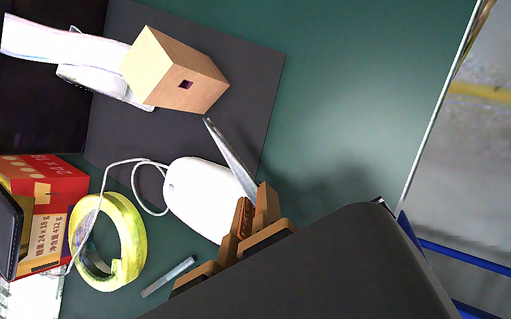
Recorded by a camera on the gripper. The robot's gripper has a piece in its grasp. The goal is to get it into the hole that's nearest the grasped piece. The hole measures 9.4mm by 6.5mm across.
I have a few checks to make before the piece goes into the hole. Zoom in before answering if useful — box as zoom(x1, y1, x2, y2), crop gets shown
zoom(130, 50, 240, 160)
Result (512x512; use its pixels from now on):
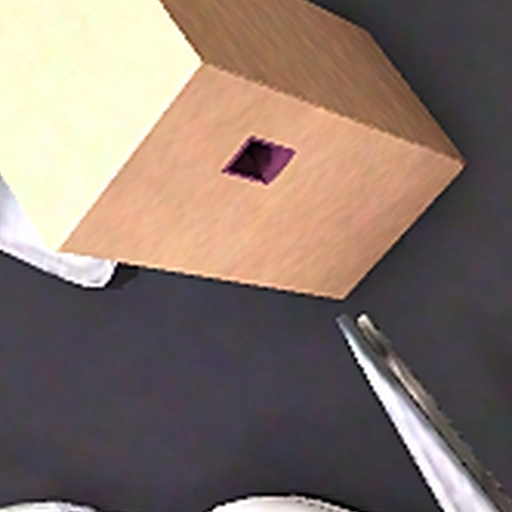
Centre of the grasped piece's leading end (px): (352, 316)
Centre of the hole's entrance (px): (260, 161)
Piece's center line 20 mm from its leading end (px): (426, 427)
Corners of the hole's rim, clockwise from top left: (252, 140), (292, 153), (268, 181), (227, 170)
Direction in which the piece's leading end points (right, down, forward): [-0.56, -0.83, 0.06]
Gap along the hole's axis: 32 mm
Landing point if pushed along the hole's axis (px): (242, 159)

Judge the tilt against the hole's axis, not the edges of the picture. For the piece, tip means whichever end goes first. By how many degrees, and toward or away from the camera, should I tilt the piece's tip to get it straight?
10 degrees, away from the camera.

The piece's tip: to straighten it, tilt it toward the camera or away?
Away, by 10°.

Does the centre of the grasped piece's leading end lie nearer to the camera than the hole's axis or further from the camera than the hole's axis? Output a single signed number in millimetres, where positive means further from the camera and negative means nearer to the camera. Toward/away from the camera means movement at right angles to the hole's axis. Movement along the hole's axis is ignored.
-3

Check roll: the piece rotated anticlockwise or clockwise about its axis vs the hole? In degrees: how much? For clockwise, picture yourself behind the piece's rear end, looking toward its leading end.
2° clockwise

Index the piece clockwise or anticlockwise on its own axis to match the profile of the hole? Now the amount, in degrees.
2° anticlockwise
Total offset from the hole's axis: 4 mm
